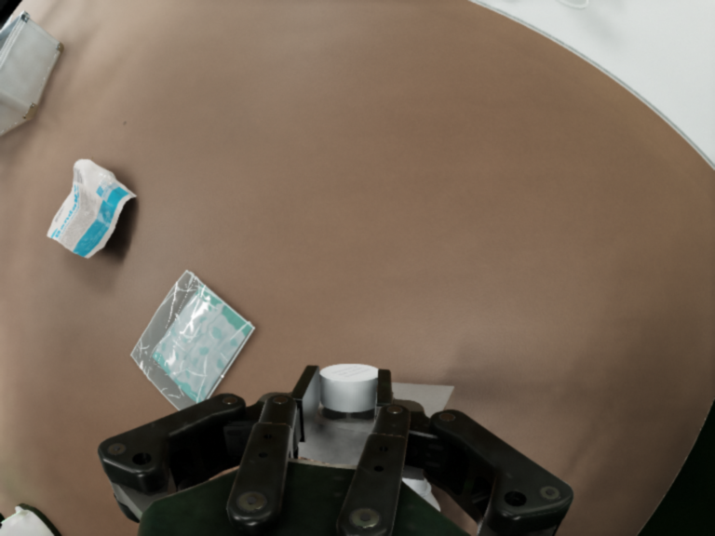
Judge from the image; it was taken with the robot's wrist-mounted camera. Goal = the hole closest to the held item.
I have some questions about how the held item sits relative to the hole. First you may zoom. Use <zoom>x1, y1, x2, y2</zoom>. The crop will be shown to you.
<zoom>300, 350, 410, 460</zoom>
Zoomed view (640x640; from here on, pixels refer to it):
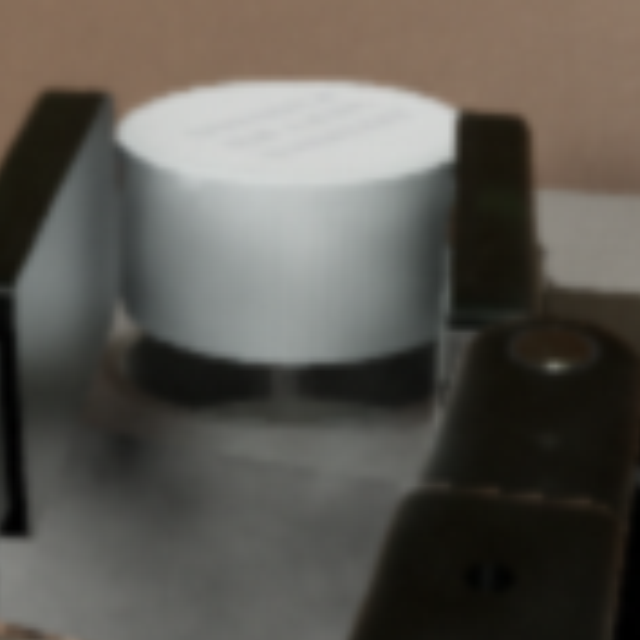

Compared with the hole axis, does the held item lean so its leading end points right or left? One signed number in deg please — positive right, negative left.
0

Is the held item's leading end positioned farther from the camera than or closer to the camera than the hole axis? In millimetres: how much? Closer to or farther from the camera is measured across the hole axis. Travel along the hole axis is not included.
closer, 8.5 mm

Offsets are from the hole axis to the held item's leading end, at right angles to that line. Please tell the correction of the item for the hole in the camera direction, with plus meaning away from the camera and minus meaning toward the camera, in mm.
+8.5 mm

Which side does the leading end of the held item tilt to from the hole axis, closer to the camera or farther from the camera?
farther

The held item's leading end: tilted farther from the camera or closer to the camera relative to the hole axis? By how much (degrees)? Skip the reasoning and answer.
farther, 4°

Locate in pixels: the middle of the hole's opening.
[292, 361]

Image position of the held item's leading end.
[297, 297]

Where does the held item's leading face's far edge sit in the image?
[296, 239]

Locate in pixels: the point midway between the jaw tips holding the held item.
[300, 211]

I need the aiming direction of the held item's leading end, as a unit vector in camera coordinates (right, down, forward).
[0.00, 1.00, -0.03]

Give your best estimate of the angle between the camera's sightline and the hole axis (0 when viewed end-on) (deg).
71°

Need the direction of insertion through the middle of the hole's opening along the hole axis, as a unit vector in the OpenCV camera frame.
[0.00, 1.00, -0.09]

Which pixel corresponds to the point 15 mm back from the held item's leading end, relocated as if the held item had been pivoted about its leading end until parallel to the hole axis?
[296, 129]
